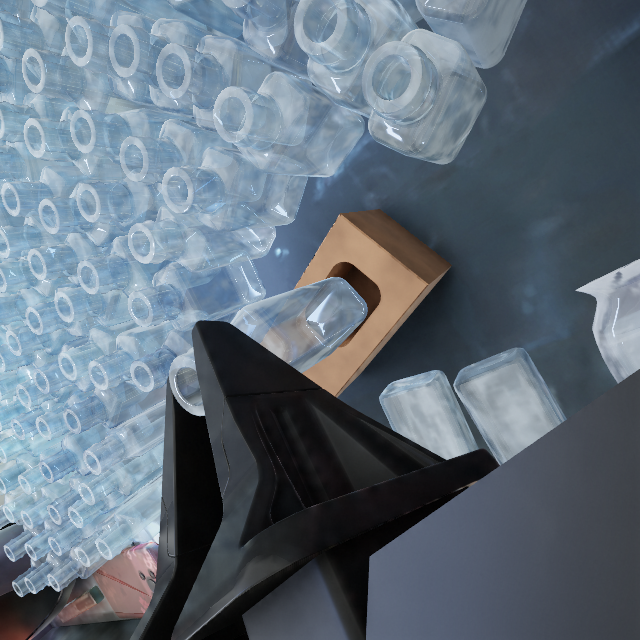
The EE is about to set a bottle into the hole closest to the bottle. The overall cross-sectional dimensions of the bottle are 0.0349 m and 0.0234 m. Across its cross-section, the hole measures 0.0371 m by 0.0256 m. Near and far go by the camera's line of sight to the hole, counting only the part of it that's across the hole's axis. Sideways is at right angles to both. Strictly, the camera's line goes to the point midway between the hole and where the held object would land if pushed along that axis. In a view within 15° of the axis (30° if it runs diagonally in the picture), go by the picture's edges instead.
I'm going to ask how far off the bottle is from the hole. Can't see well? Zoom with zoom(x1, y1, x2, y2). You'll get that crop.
zoom(160, 190, 430, 460)
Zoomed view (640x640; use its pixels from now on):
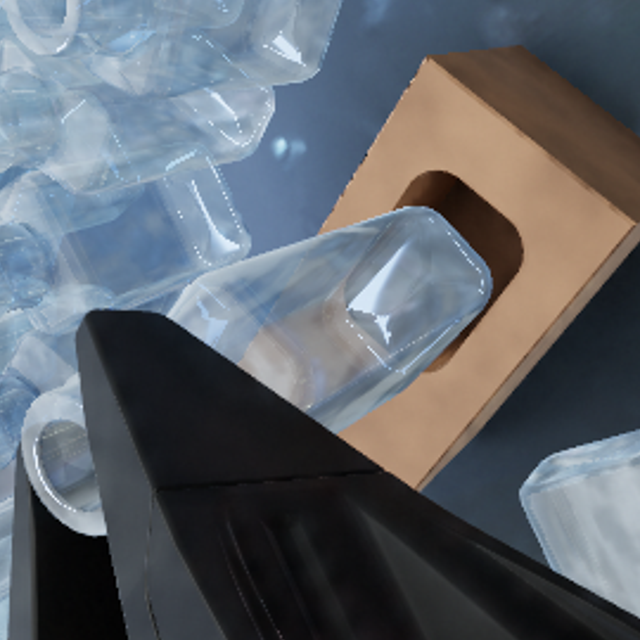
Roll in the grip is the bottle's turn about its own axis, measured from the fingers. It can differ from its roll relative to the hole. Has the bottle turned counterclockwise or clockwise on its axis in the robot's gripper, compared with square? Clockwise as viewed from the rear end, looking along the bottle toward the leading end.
Clockwise
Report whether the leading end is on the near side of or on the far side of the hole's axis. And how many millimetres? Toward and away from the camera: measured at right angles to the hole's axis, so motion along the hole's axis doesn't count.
4 mm to the far side
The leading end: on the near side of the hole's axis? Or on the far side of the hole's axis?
Far side
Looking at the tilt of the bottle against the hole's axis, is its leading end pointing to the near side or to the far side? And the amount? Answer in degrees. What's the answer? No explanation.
1° to the near side
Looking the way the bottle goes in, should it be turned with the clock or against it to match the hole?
Against it
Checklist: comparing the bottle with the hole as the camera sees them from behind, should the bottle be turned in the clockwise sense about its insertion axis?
No
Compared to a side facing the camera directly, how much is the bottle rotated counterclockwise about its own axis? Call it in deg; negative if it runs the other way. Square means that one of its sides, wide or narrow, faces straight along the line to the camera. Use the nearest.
19
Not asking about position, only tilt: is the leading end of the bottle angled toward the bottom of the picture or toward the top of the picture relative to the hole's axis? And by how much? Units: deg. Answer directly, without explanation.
2° down
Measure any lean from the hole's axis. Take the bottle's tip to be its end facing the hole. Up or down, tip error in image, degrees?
Down 2°
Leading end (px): (410,298)
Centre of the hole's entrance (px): (428,275)
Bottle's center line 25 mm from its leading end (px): (337,334)
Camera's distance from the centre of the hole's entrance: 17.7 cm
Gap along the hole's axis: 3 mm
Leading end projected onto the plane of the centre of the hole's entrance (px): (416,294)
